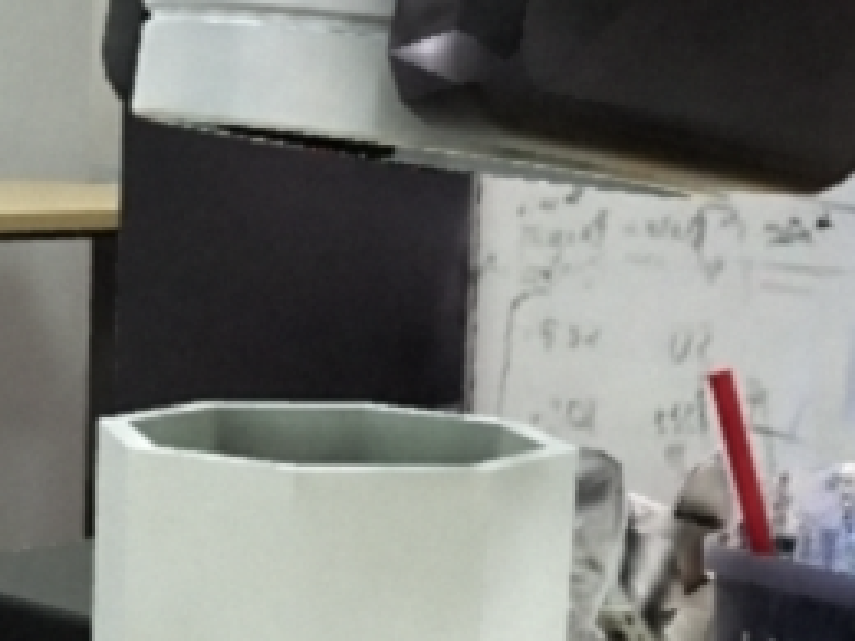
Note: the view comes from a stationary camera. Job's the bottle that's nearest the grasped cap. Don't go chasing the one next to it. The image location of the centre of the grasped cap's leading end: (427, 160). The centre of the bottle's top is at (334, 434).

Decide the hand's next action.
Swing the grasped cap's tail end 7° left and 4° closer to the camera, pivoting on its lower end. Shift the grasped cap 4.0 mm left. Then guide it straight on.
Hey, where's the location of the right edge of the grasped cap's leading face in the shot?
(729, 207)
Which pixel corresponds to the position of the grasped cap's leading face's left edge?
(130, 115)
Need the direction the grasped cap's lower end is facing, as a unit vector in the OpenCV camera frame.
[-0.15, 0.97, 0.17]
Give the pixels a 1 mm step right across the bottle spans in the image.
19.6
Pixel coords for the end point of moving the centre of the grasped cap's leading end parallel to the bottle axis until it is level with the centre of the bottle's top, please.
(412, 440)
